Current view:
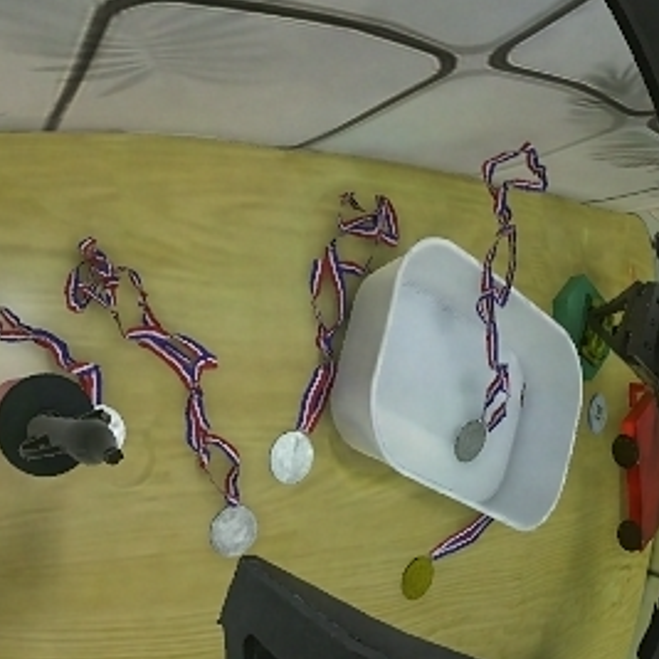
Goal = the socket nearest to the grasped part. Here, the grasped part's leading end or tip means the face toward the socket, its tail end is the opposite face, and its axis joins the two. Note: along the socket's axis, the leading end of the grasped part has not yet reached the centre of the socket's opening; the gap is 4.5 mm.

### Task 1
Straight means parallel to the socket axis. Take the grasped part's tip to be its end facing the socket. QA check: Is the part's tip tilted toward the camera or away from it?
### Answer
The tip is tilted 7° away from the camera.
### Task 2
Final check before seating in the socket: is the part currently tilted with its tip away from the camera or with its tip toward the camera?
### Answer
It is tilted with its tip 7° away from the camera.
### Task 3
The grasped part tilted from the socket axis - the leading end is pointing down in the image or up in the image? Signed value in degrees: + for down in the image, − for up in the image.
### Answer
-5
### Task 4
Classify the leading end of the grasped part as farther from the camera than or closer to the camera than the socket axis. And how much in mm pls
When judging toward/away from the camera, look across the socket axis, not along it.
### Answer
Unclear from this view: somewhere between 16.0 mm closer and 7.0 mm farther. I'd look again from closer, or from another side.
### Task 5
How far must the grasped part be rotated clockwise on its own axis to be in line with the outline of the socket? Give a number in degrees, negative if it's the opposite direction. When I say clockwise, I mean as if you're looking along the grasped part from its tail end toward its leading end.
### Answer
6
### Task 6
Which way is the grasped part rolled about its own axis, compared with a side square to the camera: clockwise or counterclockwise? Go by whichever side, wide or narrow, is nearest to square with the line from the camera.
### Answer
Clockwise
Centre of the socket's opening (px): (589, 327)
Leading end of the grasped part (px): (592, 332)
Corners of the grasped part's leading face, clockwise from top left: (589, 297), (606, 313), (593, 368), (576, 353)
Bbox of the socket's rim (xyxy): [576, 290, 602, 364]
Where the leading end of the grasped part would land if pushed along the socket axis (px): (589, 333)
